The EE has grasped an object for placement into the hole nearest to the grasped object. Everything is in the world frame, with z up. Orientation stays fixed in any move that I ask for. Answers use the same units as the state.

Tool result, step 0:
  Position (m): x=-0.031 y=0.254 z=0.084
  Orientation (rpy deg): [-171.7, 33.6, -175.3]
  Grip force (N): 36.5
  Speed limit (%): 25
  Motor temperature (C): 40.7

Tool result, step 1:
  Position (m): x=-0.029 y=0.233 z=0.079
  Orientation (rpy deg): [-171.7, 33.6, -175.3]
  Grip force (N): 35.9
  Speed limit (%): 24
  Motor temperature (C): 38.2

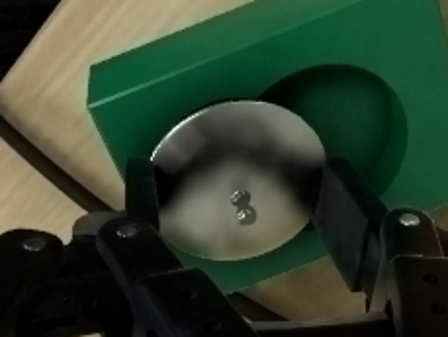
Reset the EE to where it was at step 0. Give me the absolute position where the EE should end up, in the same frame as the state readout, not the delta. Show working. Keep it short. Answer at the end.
Now at x=-0.029 y=0.233 z=0.079
Move by x=-0.002 y=0.021 z=0.005
x: -0.029 - 0.002 = -0.031
y: 0.233 + 0.021 = 0.254
z: 0.079 + 0.005 = 0.084
=> x=-0.031 y=0.254 z=0.084
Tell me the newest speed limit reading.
24%
